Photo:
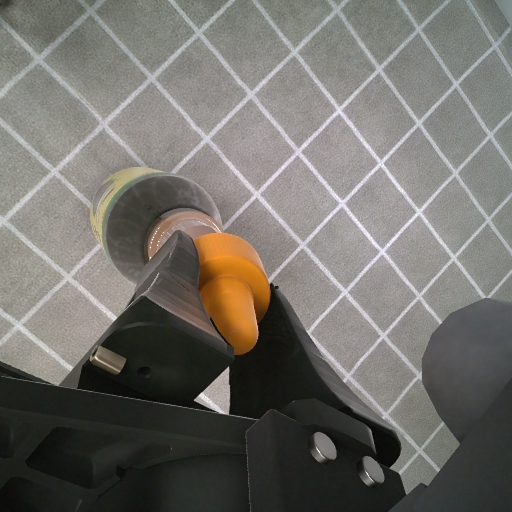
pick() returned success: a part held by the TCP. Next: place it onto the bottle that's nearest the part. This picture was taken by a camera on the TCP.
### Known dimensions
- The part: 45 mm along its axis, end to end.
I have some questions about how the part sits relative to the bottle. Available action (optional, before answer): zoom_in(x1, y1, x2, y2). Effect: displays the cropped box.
zoom_in(60, 170, 280, 390)
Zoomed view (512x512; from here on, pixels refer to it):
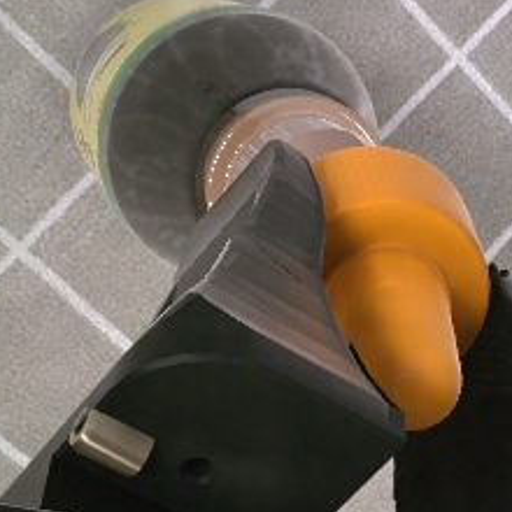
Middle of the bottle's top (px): [305, 193]
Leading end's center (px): [363, 245]
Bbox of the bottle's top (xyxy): [228, 116, 380, 268]
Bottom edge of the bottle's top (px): [307, 270]
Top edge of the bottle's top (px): [304, 114]
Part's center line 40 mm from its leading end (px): [413, 384]
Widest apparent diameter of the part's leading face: 218 px
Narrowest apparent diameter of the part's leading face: 194 px
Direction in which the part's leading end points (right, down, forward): [-0.21, -0.38, 0.90]
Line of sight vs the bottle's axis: 17°
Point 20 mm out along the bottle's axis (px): [336, 215]
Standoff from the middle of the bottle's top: 31.4 mm
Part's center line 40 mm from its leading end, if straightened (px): [455, 315]
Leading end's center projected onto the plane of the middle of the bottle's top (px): [312, 207]
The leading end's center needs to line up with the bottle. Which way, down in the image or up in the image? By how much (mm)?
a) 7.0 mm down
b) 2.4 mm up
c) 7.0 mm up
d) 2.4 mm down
b
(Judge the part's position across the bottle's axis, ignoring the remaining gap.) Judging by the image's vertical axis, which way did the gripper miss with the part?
Down
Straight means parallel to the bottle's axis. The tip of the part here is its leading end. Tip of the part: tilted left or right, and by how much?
Right by 7°
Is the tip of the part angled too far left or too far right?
Too far right
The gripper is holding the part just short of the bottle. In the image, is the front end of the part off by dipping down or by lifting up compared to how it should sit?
up
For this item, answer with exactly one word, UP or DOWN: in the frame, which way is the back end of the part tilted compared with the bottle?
DOWN
